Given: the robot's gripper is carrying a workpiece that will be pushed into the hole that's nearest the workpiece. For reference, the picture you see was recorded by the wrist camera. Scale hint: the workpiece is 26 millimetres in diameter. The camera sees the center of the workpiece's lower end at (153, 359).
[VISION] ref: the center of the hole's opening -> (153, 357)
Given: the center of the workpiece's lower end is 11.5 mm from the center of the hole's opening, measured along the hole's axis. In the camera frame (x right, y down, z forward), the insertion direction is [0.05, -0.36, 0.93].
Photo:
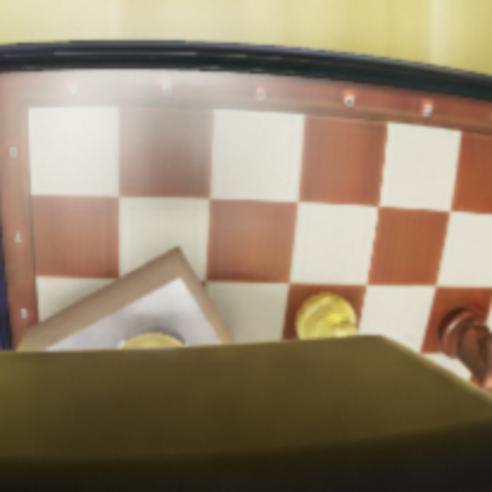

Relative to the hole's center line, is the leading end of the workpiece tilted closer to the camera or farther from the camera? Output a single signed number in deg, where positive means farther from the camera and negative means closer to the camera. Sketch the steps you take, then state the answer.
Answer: If it were straight, the workpiece would be seen about 31° from end-on
It's seen about 43° from end-on
Its rear end leans 43 - 31 = 12° farther from the camera, so its leading end points closer to the camera
Answer: -12
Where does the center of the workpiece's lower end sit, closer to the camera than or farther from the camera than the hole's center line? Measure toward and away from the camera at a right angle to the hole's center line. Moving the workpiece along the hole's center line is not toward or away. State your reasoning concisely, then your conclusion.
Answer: Leading end at (153, 359), hole at (153, 357)
Gap along the axis ≈ 11.5 mm
Pushed straight in, it lands at (154, 343)
Its miss has a component of 14.1 px closer to the camera
Scale that way ≈ 2.37 px/mm
Offset = 14.1 / 2.37 = 5.9 mm
Answer: Closer
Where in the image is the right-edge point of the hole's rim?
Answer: (190, 358)
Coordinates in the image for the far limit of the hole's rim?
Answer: (152, 387)
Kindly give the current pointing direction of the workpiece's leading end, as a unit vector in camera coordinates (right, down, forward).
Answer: [0.04, -0.54, 0.84]
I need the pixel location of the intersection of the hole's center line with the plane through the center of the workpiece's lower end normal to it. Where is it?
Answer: (153, 374)
